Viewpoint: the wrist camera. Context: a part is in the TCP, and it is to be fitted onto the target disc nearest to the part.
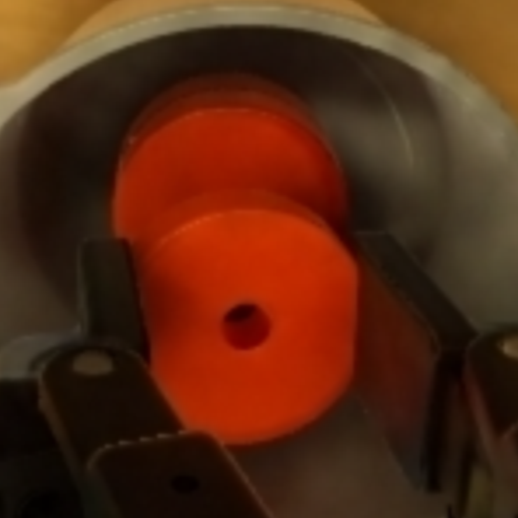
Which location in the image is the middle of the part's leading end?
(231, 303)
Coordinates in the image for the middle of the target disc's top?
(229, 218)
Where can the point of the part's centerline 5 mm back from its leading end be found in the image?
(237, 316)
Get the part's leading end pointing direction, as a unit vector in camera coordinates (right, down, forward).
[-0.05, -0.30, 0.95]
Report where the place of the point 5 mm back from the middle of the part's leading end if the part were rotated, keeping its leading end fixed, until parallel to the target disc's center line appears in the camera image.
(232, 319)
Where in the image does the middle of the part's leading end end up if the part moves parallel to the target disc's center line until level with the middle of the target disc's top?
(229, 270)
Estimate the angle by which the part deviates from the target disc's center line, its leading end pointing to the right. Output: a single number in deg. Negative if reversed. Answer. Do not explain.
-8.7
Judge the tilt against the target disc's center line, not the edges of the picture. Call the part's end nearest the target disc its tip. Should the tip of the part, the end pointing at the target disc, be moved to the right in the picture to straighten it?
Yes
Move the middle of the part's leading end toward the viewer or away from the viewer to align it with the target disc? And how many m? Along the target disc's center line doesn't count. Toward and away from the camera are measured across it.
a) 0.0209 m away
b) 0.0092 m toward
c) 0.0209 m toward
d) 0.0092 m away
b
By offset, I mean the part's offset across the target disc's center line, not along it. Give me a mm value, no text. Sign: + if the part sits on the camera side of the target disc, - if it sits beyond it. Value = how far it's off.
-9.2
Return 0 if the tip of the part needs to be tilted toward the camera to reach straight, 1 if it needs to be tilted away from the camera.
0
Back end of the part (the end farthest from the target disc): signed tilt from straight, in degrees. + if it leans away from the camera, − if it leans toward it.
-3.9°
